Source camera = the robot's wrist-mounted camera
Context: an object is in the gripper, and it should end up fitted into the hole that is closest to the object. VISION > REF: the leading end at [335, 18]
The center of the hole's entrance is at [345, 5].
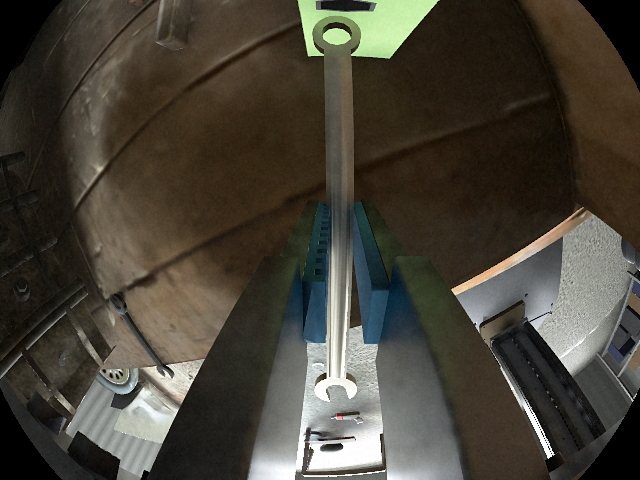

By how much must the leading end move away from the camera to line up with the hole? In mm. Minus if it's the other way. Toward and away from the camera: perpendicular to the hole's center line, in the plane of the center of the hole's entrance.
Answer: +6
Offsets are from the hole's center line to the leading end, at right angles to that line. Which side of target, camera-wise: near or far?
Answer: Near.
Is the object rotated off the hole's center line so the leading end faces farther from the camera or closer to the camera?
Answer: farther
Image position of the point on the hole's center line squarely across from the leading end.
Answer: [347, 25]
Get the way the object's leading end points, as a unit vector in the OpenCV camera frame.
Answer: [-0.01, -0.96, -0.28]
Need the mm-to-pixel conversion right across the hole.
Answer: 2.6
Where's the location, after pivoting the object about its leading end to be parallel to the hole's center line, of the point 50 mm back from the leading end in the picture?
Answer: [340, 146]
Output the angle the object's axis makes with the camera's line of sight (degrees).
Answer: 54.1°
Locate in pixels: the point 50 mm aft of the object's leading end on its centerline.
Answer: [339, 145]
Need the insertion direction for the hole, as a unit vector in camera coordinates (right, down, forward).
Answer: [-0.03, -0.93, -0.37]
